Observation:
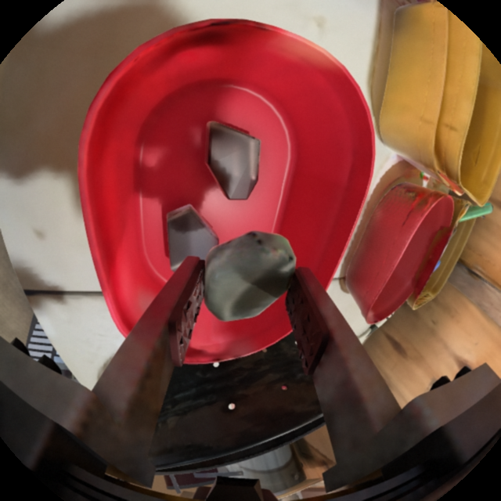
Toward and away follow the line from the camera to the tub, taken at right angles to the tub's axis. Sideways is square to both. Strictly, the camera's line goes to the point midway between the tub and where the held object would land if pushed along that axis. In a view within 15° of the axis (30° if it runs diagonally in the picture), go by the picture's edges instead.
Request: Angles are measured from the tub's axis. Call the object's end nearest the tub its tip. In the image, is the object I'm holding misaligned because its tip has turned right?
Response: Yes

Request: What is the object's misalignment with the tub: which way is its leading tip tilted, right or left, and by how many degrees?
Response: Right, 13 degrees

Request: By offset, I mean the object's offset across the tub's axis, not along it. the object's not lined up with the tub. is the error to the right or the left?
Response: to the left

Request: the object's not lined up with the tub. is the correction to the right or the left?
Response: to the right

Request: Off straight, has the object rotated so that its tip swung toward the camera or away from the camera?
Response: Toward the camera
